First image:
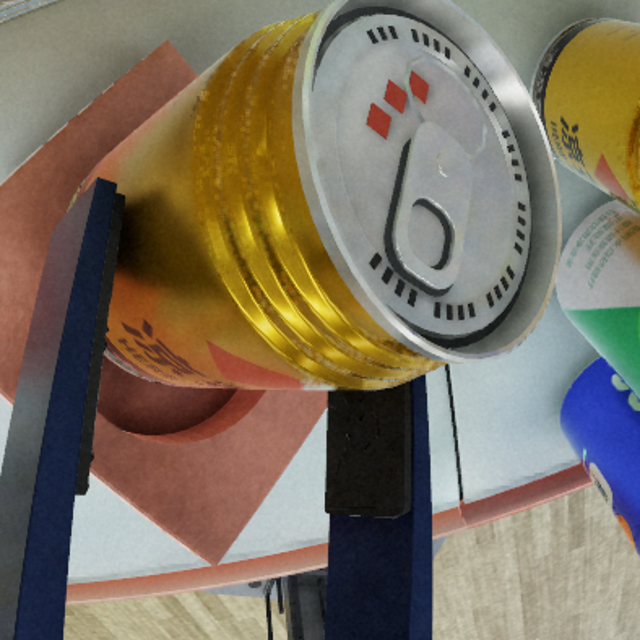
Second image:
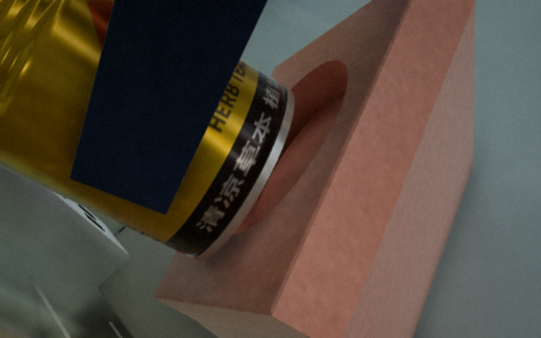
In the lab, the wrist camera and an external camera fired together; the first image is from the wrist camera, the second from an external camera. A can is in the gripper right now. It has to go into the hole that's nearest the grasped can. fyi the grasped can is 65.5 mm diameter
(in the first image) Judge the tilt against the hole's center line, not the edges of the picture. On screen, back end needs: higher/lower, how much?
Lower, 4°
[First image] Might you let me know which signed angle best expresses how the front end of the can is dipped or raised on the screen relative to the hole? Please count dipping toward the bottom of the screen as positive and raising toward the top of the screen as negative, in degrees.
+4°
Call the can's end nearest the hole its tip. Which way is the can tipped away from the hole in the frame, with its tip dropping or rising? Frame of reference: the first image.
dropping
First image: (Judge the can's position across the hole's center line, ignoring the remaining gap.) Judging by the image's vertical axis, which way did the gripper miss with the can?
Up
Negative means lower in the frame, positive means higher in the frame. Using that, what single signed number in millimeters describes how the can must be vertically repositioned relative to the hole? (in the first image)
-15 mm
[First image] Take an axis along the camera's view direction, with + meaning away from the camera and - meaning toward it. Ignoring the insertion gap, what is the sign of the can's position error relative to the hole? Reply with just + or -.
-
